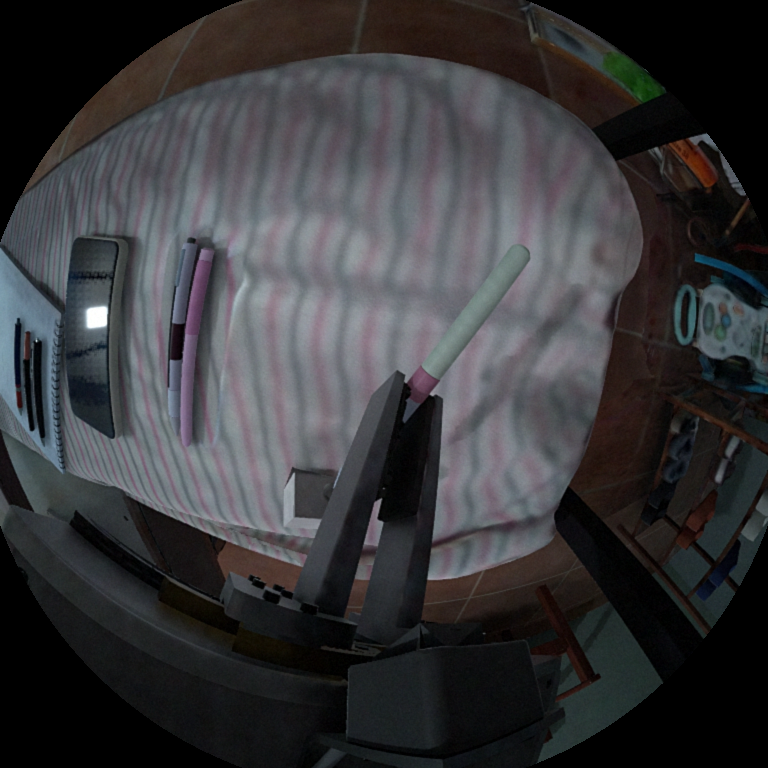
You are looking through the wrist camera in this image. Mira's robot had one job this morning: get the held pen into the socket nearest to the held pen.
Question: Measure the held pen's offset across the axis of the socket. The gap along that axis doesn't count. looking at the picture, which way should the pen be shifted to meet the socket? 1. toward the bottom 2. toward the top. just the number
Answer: 2
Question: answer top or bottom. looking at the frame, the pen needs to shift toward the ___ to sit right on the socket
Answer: top
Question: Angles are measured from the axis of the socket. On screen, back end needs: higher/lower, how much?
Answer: Lower, 20°
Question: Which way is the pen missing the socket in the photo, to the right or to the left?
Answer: It's missing it to the left.
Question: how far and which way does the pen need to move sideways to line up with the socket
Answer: 2.6 mm right
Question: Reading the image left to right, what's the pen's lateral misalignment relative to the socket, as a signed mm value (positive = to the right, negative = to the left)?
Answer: -2.6 mm
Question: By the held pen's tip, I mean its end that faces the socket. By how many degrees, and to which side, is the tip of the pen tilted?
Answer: 9° to the left
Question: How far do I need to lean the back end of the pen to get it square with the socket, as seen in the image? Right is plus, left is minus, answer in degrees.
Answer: -9°
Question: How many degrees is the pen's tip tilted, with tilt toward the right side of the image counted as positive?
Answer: -9°
